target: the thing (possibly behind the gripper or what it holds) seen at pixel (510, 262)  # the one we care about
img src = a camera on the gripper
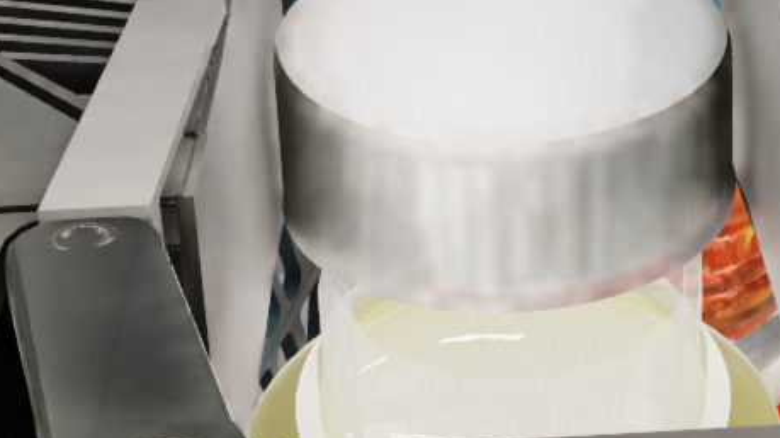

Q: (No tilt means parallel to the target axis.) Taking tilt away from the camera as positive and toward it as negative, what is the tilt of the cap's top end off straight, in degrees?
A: +5.8°

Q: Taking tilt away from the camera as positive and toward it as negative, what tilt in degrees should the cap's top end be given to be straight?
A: -5.8°

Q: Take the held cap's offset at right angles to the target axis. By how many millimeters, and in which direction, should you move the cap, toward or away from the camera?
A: 3.8 mm toward the camera

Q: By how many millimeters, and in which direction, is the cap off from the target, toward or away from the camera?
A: 3.8 mm away from the camera
